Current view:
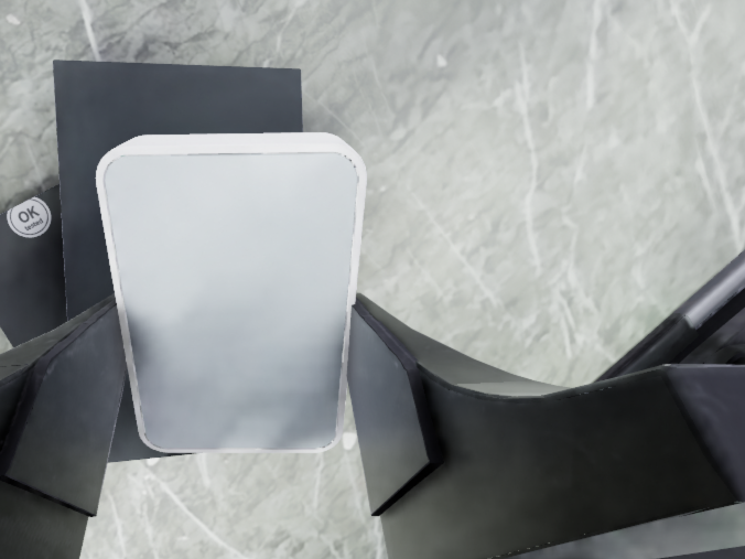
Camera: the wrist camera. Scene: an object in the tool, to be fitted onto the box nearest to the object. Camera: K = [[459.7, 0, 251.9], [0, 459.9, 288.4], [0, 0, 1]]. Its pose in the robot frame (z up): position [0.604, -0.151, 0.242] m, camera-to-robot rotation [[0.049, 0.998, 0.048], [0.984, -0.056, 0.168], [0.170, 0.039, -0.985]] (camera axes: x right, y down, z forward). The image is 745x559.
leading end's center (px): (239,290)
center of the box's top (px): (191,262)
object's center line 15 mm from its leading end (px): (237,312)
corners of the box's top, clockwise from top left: (51,57), (302,67), (314,442), (74,467)
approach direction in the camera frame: [-0.17, -0.04, 0.98]
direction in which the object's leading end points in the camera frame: [0.02, -0.45, 0.89]
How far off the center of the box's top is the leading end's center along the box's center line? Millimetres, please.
Hard to tell when looking along the axis: about 31 to 51 mm. A side view would help.
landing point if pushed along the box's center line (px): (227,286)
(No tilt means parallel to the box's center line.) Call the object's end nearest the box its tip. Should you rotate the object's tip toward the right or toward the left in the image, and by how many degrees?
Toward the left, 10.0°
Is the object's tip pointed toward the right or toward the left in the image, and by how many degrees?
Toward the right, 10.0°
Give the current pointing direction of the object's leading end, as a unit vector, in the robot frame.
[-0.41, 0.19, -0.89]
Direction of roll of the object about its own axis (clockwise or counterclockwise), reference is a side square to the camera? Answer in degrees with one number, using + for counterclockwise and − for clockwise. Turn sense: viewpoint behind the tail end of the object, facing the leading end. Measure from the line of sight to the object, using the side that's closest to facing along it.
6.7
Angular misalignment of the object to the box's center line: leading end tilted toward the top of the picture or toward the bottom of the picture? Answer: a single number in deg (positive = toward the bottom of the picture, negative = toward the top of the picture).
-24.5
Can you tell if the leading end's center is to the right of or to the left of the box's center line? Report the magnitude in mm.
right, 14.8 mm
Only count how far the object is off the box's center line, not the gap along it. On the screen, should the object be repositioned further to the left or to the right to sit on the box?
It should be repositioned further to the left.
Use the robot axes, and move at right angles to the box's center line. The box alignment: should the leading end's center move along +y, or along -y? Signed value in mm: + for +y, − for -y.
-14.3
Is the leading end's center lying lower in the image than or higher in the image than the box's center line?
lower
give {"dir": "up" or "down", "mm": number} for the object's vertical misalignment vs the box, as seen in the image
{"dir": "down", "mm": 10.0}
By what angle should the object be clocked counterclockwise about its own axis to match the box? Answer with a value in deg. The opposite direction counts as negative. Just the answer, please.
-0.6
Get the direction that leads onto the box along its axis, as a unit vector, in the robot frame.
[0.00, 0.00, -1.00]
